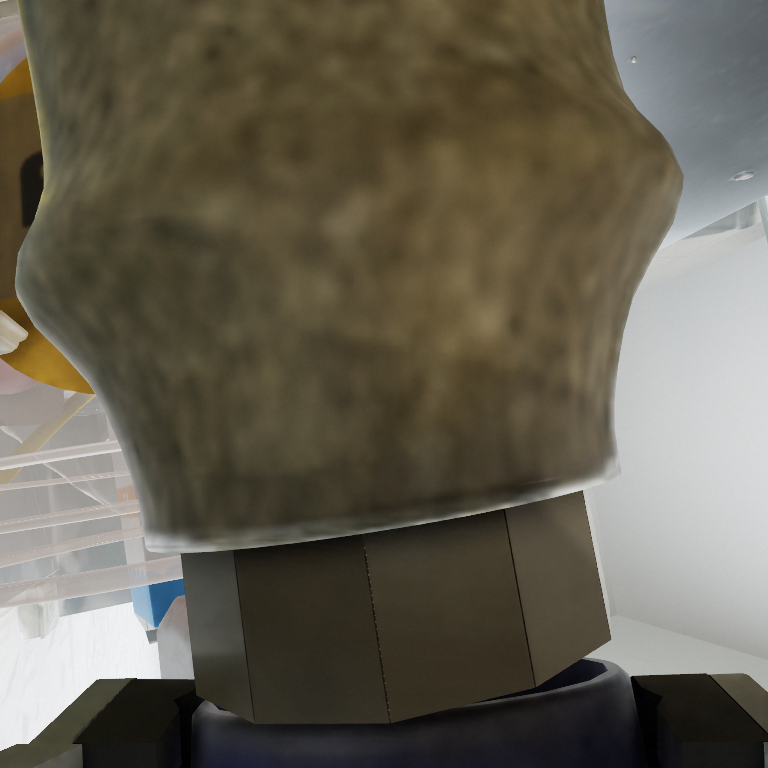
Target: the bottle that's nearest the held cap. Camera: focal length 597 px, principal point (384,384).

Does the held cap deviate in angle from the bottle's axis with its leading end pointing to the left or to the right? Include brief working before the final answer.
Leading end at (409,678)
10 mm back along its center line: (417,762)
If it were straight, that would be at (421,755)
The difference has a component of 5.1 px to the left
At about 7.47 px/mm, that's 5.1 / 7.47 = 0.7 mm
Its tail end leans asin(0.7 / 10) = 4° that way, so its leading end points to the right
=> Right
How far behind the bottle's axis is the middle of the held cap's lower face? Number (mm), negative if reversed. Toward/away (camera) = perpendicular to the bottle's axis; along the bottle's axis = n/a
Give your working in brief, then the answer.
Leading end at (409,678), bottle at (405,631)
Gap along the axis ≈ 8.6 mm
Pushed straight on, it lands at (399,615)
Its miss has a component of 16.7 px away from the viewer
Scale that way ≈ 2.08 px/mm
Offset = 16.7 / 2.08 = 8.0 mm
=> 8.0
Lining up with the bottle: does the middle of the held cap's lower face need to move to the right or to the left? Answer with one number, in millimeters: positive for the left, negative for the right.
-0.4
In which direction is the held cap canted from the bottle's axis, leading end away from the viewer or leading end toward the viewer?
Away
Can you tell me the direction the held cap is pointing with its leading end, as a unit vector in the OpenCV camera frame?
[-0.08, -0.93, 0.35]
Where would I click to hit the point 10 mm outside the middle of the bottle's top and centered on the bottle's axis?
(418,714)
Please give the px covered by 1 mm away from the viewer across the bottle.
2.3
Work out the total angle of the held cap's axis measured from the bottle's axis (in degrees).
14°
